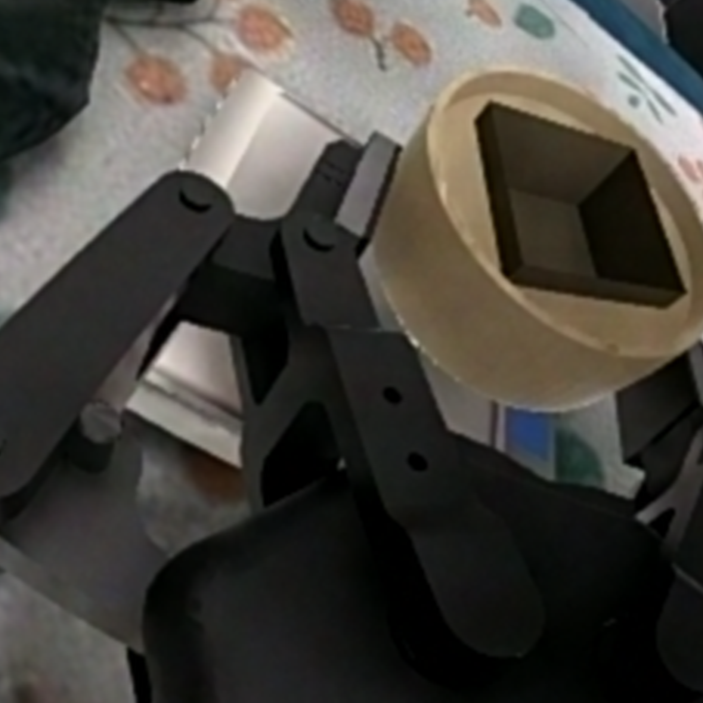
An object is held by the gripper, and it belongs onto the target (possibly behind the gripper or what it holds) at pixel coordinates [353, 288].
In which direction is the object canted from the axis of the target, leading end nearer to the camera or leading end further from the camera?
Further
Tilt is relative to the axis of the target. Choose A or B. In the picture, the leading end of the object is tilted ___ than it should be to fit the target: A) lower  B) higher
A
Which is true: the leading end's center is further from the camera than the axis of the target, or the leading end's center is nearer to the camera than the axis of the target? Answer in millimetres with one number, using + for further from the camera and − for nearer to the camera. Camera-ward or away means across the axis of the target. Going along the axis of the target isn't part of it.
1.5
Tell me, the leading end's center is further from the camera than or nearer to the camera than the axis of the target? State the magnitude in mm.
Further, 1.5 mm
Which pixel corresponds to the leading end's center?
[509, 273]
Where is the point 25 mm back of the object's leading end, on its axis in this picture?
[578, 206]
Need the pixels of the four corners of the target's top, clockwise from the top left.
[246, 62], [519, 242], [500, 542], [78, 349]
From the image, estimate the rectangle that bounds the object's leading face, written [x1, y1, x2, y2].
[369, 154, 628, 414]
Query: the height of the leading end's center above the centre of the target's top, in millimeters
39.3 mm
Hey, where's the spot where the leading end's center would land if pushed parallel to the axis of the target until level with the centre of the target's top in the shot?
[405, 347]
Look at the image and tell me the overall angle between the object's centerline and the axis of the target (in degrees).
8.9°
